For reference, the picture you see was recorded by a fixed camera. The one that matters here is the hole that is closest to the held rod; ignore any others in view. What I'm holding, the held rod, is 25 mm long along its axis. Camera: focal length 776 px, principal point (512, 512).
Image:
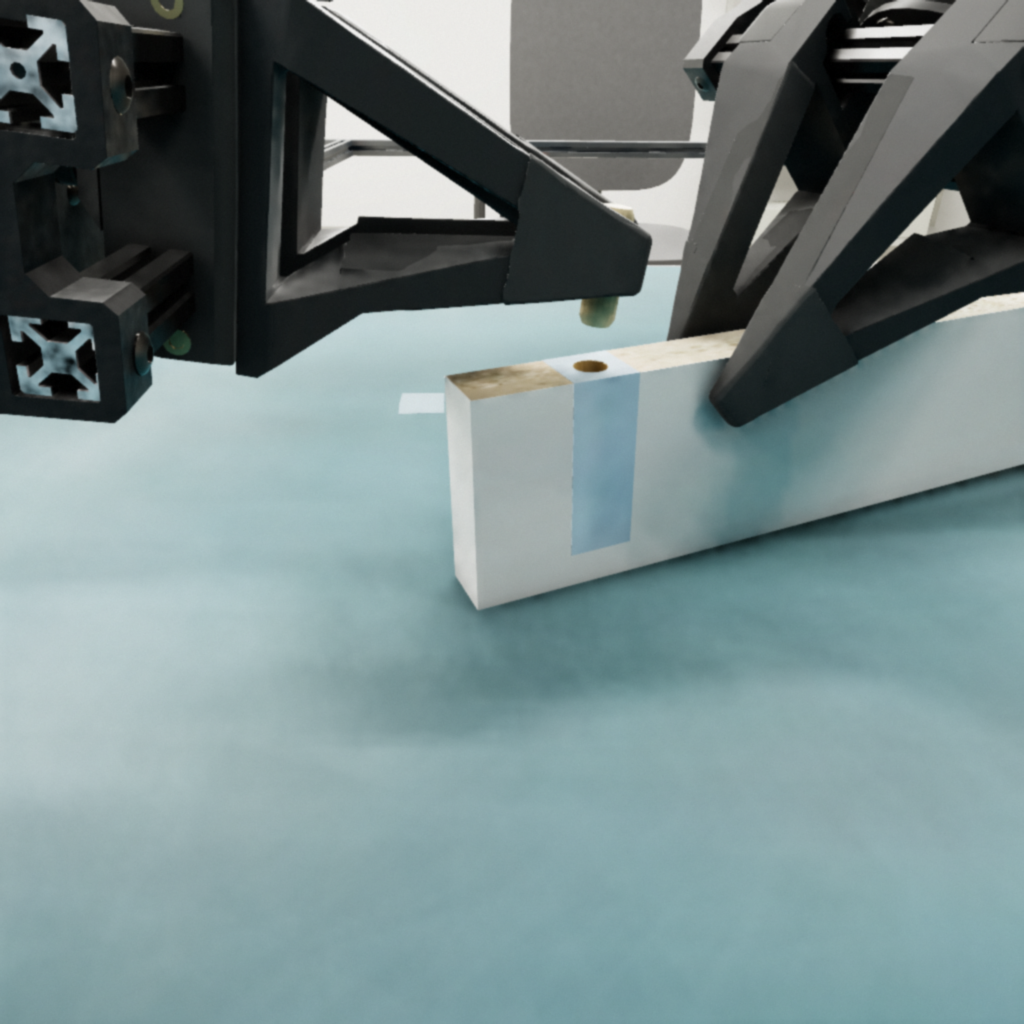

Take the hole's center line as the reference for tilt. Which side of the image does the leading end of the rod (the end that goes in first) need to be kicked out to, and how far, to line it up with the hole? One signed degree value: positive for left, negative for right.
-7°
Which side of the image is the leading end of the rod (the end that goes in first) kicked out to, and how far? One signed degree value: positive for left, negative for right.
7°
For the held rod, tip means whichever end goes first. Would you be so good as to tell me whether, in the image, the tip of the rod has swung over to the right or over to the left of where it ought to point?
It has swung 7° over to the left.
